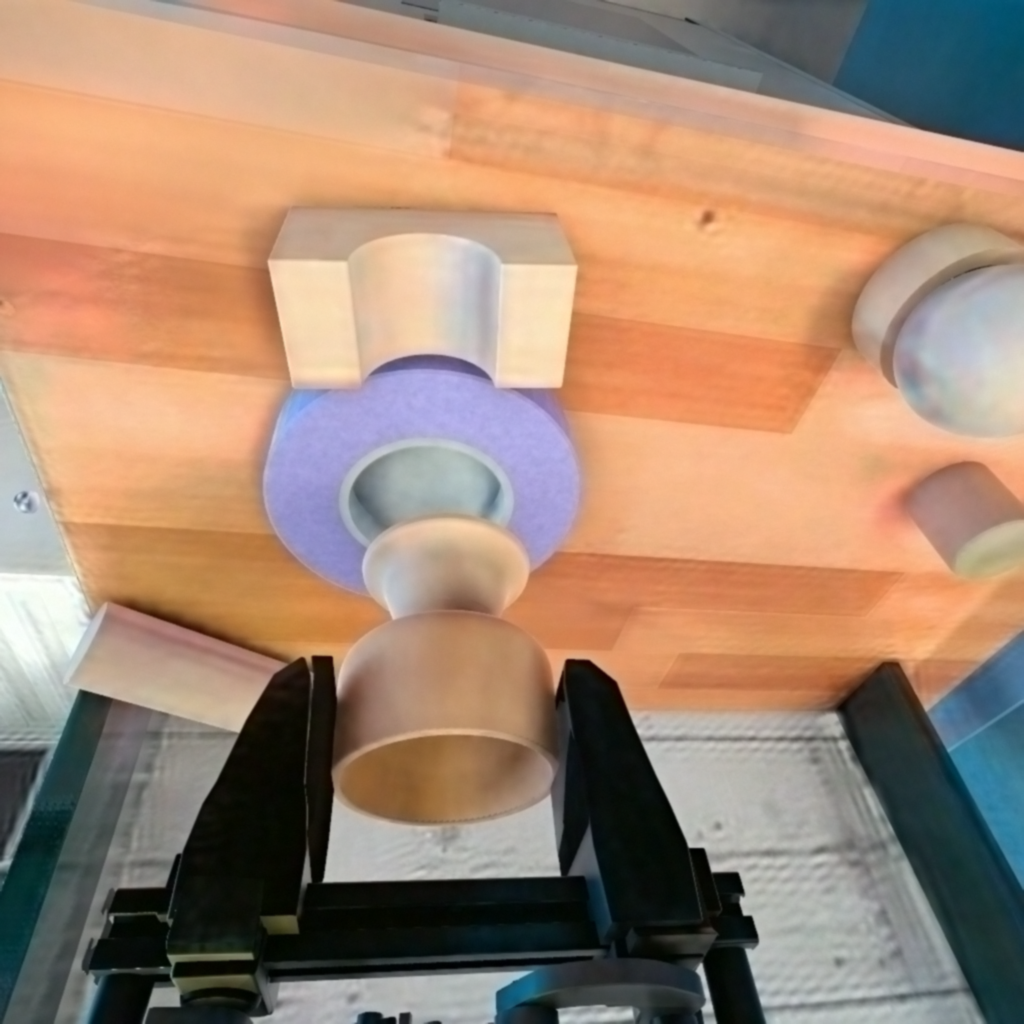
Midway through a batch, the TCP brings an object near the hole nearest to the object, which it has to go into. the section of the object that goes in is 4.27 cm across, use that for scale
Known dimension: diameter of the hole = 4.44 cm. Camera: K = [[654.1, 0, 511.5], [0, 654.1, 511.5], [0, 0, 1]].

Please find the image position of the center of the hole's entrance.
[427, 506]
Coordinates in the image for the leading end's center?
[447, 569]
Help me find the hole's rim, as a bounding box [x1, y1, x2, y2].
[348, 445, 504, 558]
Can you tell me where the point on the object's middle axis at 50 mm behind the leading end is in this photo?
[447, 757]
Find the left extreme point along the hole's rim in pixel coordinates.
[348, 508]
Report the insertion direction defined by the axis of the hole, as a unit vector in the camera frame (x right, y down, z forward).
[-0.10, -0.69, 0.72]
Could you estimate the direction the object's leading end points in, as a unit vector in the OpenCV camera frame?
[-0.07, -0.71, 0.70]
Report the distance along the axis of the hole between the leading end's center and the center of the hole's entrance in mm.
26 mm
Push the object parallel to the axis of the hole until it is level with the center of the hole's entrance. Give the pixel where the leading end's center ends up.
[444, 501]
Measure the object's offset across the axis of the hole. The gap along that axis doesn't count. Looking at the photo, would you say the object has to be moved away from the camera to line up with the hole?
Yes
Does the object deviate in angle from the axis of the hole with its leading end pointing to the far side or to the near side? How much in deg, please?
near side, 1°
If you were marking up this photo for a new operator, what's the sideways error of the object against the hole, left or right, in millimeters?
Right, 5 mm
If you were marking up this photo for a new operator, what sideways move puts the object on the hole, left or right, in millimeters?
Left, 5 mm
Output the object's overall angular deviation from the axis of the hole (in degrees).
2°
